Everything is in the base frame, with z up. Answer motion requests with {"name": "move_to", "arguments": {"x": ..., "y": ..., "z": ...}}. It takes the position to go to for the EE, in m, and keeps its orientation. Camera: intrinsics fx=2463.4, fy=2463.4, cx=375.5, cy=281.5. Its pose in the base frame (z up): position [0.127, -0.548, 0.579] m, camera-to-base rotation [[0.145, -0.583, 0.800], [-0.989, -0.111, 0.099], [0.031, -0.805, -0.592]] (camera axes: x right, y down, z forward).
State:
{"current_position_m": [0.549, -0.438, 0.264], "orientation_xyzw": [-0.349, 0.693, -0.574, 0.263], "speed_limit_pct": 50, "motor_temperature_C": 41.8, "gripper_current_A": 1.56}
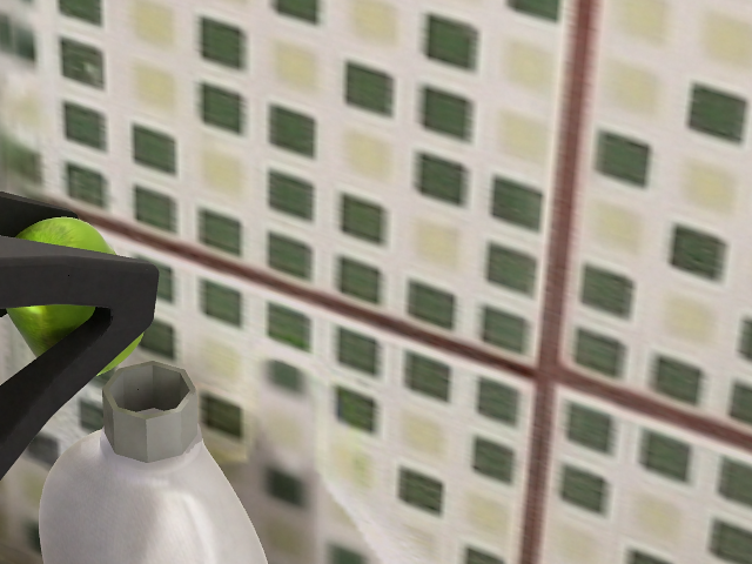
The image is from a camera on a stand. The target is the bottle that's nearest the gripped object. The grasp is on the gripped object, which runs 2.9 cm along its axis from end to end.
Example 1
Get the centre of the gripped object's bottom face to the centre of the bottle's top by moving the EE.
{"name": "move_to", "arguments": {"x": 0.556, "y": -0.449, "z": 0.244}}
